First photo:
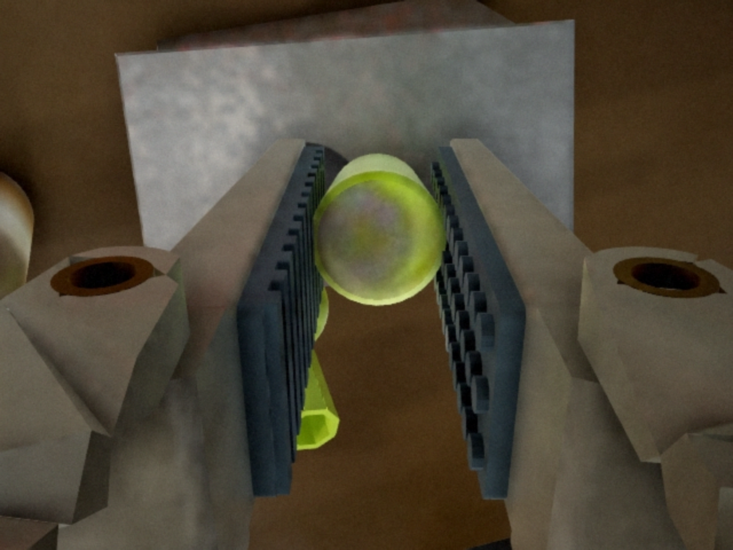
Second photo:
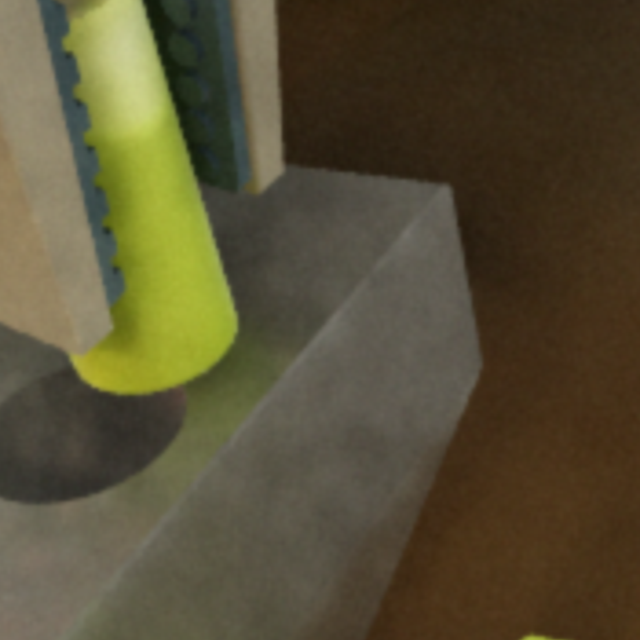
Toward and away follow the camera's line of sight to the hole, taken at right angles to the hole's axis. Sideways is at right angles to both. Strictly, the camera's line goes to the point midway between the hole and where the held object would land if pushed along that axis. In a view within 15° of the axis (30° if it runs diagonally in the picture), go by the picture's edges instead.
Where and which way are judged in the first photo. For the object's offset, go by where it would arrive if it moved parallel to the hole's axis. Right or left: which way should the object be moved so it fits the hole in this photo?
left

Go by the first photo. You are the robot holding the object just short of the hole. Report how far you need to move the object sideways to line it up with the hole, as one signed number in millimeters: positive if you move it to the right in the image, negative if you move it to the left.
-13 mm
